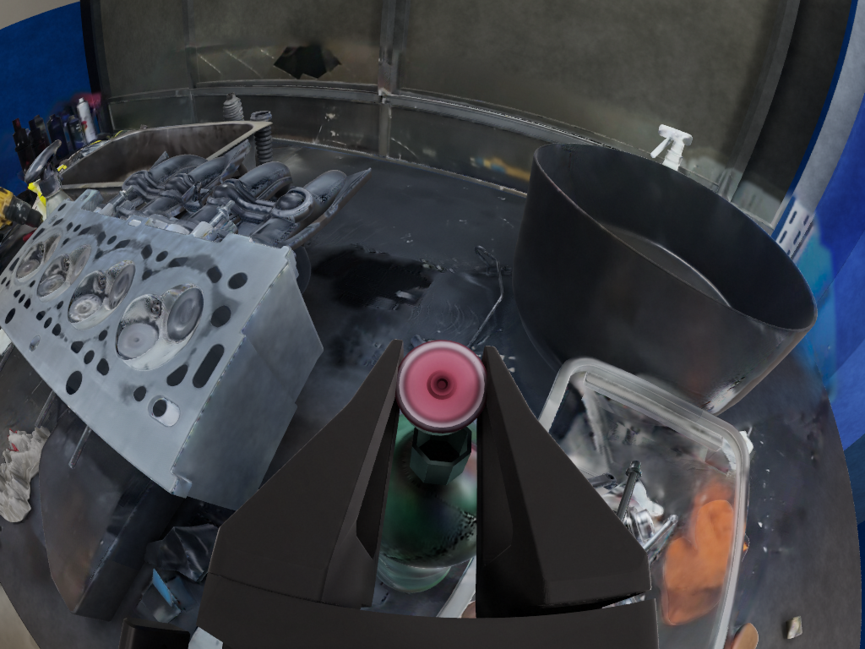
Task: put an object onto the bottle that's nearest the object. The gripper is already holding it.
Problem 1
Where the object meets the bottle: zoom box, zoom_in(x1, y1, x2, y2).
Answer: zoom_in(350, 300, 560, 510)
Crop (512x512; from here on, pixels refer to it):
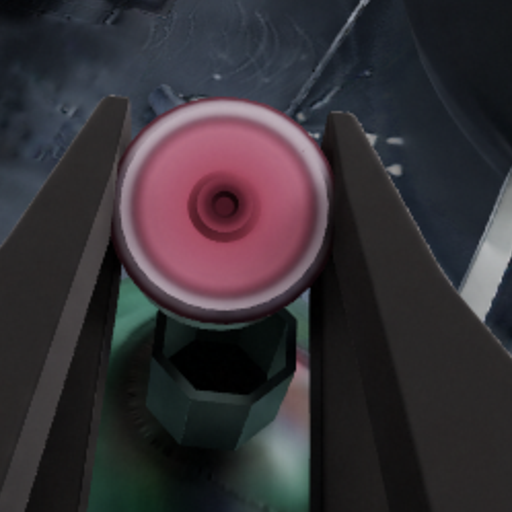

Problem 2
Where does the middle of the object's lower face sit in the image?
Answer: [219, 231]

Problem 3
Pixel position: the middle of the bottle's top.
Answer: [226, 338]

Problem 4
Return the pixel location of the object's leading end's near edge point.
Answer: [196, 327]

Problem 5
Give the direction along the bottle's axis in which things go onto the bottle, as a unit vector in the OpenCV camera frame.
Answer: [-0.10, 0.70, 0.71]

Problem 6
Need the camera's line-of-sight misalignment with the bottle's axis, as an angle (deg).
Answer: 28 degrees

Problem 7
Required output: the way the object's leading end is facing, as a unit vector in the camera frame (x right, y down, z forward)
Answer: [-0.01, 0.32, 0.95]

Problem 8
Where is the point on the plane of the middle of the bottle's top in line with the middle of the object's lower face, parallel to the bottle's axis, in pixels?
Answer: [210, 274]

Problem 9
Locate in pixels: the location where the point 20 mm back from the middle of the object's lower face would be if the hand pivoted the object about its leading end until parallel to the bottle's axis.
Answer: [239, 133]

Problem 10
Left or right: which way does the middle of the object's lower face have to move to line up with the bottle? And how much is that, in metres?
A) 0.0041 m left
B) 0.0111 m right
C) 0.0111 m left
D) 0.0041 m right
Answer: D

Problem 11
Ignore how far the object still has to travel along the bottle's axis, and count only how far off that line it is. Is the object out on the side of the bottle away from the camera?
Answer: Yes

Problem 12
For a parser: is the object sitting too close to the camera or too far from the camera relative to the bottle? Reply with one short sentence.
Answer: It is too far from the camera.

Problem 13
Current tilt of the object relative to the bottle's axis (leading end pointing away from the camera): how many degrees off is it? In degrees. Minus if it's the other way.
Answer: 26

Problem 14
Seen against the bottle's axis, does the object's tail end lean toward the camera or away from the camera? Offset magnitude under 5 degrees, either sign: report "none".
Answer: Toward

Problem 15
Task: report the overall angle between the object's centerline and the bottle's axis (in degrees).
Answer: 26 degrees
